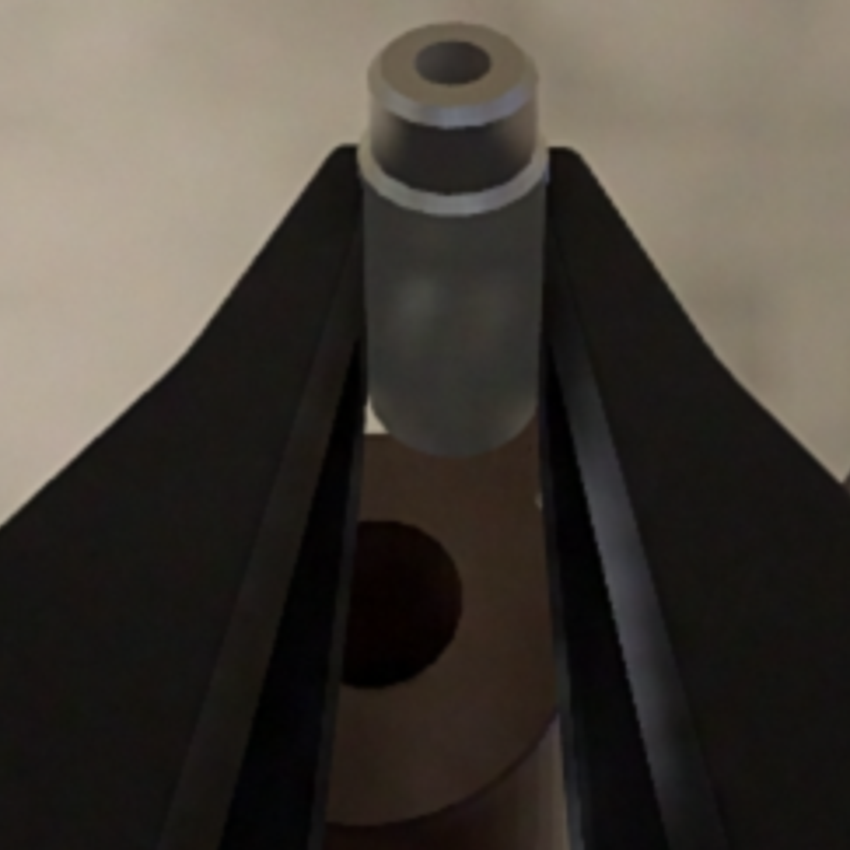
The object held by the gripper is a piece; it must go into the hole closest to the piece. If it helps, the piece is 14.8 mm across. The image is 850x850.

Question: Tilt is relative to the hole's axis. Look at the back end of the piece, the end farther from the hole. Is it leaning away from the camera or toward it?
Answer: Toward it

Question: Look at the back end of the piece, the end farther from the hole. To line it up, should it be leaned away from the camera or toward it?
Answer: Away

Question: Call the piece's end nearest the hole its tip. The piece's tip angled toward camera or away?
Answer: away

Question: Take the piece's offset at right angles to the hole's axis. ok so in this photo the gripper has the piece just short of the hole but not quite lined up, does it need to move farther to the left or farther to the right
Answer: farther to the left

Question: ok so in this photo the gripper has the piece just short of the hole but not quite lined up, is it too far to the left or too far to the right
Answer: too far to the right

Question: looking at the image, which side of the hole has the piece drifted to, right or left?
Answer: right

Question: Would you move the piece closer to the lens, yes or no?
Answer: No

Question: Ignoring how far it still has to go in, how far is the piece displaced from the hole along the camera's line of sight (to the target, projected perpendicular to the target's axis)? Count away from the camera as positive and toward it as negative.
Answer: -4 mm

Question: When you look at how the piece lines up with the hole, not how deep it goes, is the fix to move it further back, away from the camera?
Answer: Yes
